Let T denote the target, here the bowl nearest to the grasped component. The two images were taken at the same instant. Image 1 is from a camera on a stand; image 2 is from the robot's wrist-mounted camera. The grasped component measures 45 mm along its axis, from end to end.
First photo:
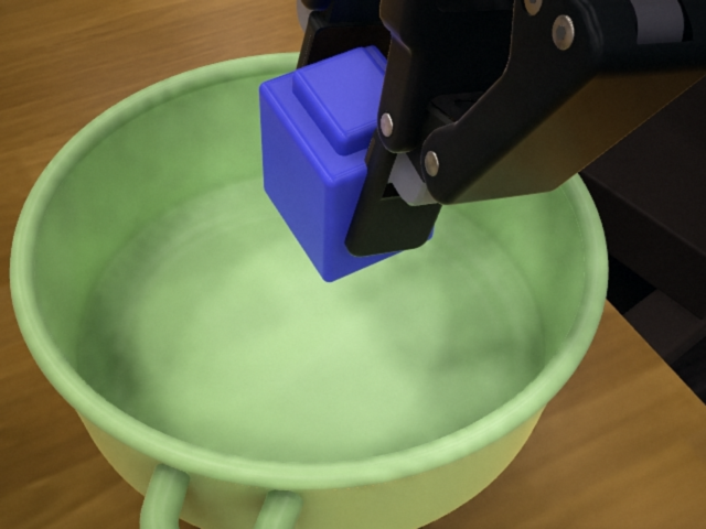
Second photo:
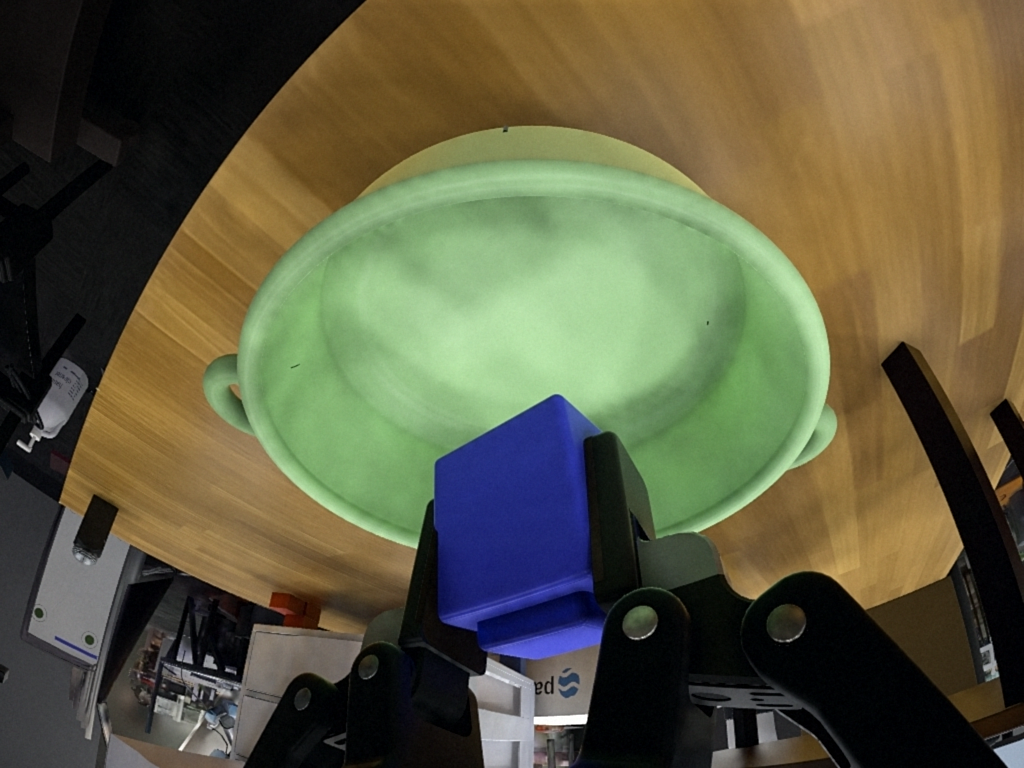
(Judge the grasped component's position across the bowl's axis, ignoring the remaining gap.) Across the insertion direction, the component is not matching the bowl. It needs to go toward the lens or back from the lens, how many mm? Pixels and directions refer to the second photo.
Back from the lens, 9.4 mm.
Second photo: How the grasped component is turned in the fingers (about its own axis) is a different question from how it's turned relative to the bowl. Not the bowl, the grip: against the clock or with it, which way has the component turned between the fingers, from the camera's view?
against
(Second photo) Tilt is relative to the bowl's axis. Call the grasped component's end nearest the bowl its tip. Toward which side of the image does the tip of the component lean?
Left
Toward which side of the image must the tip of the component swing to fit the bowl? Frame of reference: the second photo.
Right
